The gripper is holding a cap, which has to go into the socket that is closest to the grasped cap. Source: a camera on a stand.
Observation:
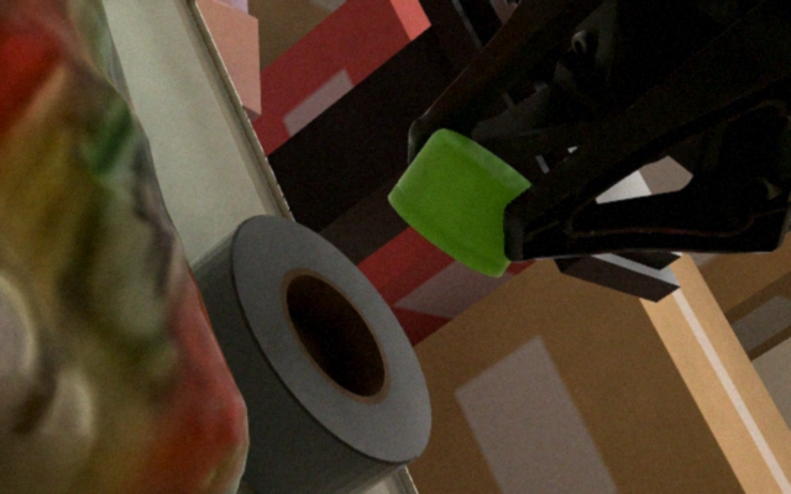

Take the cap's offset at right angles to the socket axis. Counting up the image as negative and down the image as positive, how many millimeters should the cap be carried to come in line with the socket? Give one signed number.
+3.7 mm
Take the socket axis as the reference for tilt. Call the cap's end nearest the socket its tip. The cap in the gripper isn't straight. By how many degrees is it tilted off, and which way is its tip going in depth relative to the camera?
9°, tip toward the camera
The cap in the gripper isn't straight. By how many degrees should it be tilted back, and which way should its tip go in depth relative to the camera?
9°, tip away from the camera
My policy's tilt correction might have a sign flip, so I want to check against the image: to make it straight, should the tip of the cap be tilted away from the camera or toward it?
The tip should be tilted away from the camera.
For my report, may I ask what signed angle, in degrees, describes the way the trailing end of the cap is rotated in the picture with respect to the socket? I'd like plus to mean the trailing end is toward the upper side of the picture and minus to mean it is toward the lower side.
+18°
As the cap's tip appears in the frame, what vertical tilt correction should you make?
Tip tilted up
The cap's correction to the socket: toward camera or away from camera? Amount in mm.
Away from camera, 2.9 mm.
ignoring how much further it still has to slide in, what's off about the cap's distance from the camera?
it's too close
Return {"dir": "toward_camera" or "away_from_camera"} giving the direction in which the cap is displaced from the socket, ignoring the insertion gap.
{"dir": "toward_camera"}
